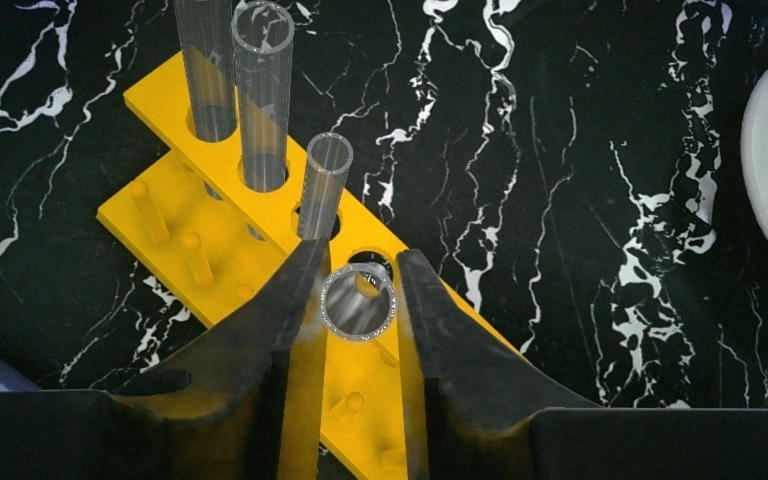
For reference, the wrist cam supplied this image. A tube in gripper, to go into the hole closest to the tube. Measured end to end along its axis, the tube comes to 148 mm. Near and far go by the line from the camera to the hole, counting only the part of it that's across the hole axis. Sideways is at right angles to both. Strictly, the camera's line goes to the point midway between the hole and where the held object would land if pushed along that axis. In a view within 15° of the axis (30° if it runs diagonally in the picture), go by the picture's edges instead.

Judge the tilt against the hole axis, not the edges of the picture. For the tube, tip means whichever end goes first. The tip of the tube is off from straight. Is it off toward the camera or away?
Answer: away
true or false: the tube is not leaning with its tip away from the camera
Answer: false
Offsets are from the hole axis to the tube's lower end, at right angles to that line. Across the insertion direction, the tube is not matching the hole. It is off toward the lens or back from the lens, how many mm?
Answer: Toward the lens, 4.8 mm.
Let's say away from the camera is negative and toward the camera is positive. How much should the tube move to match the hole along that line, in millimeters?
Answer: -4.8 mm
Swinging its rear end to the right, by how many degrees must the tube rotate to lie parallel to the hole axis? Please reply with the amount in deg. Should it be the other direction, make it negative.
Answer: 0.3
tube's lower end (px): x=371, y=280
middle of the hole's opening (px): x=370, y=270
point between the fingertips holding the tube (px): x=360, y=239
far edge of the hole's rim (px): x=382, y=248
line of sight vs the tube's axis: 2.0°
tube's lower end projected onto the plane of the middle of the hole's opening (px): x=370, y=282
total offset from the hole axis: 5.2 mm
